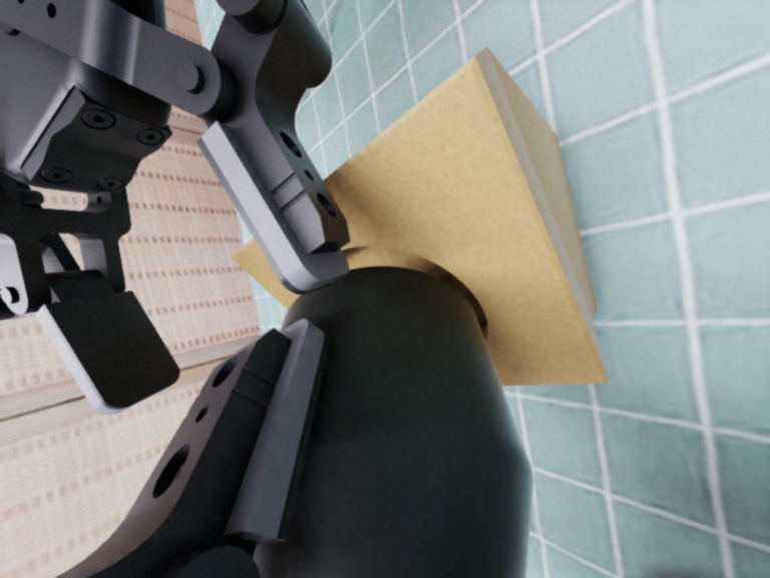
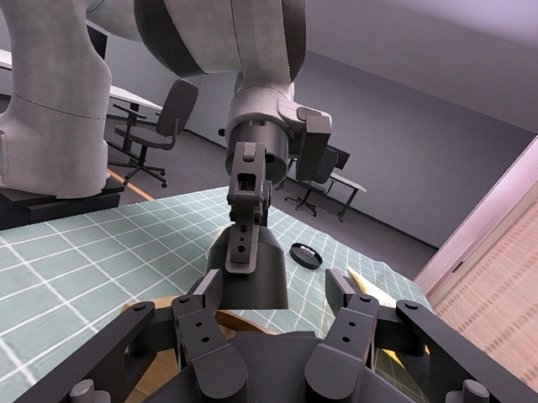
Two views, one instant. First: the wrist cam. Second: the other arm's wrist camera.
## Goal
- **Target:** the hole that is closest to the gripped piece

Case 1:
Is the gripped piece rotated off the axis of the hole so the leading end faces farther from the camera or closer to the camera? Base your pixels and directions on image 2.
Closer
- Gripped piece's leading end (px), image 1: (380, 349)
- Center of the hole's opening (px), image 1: (392, 321)
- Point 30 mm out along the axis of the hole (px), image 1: (366, 384)
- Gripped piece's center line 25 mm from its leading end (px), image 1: (382, 409)
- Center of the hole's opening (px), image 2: (237, 328)
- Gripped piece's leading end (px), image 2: (244, 309)
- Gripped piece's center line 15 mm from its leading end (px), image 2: (245, 290)
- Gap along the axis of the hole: 15 mm
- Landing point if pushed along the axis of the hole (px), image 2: (236, 328)
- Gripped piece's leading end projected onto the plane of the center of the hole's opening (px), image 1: (392, 320)
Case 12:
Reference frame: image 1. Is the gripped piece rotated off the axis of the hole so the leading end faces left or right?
Left
